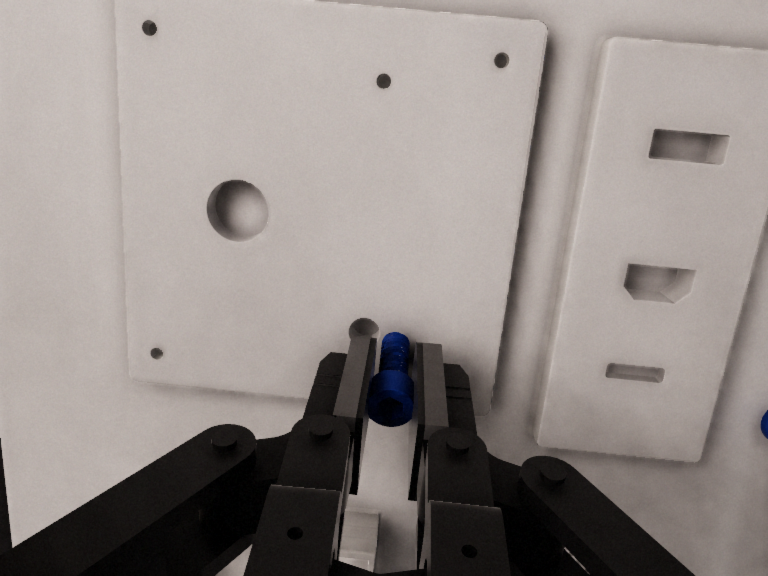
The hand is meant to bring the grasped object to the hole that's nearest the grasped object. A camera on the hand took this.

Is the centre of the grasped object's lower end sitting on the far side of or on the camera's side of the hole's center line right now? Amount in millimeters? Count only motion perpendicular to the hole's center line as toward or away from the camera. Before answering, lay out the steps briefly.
Leading end at x=395, y=342, hole at x=364, y=332
Gap along the axis ≈ 1.5 mm
Pushed straight in, it lands at x=396, y=340
Its miss has a component of 2.7 px away from the camera
Scale that way ≈ 3.2 px/mm
Offset = 2.7 / 3.2 = 0.8 mm
Answer: 0.8 mm to the far side
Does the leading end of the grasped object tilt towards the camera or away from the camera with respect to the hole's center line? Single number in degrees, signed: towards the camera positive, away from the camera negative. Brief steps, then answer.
If it were straight, the grasped object would be seen about 22° from end-on
It's seen about 36° from end-on
Its rear end leans 36 - 22 = 14° away from the camera, so its leading end points towards the camera
Answer: +14
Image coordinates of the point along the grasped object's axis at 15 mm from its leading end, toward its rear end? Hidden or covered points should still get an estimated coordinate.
x=393, y=375
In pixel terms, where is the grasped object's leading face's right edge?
x=409, y=344
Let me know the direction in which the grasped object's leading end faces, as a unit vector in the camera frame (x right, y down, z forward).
[0.07, -0.52, 0.85]
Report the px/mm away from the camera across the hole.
3.2
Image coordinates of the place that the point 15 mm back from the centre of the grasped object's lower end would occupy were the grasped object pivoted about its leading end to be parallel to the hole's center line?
x=394, y=363
